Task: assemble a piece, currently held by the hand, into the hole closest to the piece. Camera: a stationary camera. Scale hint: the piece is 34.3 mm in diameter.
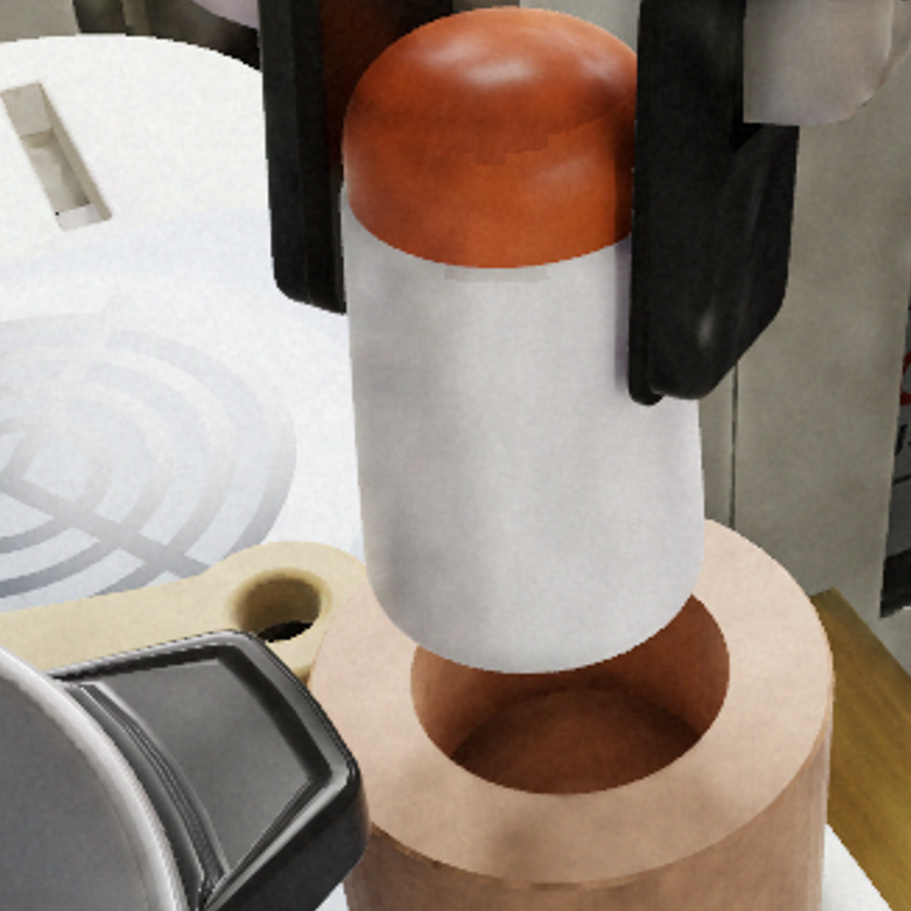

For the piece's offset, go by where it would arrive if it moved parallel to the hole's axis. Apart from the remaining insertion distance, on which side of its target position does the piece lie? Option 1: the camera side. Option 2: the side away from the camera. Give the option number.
1
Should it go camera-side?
No.
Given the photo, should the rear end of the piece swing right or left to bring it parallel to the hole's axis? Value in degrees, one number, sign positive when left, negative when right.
+1
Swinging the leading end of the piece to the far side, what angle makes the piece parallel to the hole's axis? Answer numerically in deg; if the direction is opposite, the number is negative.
0
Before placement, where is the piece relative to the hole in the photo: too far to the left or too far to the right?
It's too far to the left.
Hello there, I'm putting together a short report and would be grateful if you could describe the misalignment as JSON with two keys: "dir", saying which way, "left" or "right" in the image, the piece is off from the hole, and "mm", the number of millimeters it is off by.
{"dir": "left", "mm": 2.6}
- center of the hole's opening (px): [569, 667]
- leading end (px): [536, 559]
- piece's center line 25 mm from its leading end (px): [523, 364]
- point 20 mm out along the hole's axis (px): [559, 534]
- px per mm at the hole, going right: 9.1
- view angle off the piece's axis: 47°
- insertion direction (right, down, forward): [0.03, 0.78, 0.63]
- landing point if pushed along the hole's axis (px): [548, 690]
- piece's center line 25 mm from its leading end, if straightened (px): [519, 366]
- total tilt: 1°
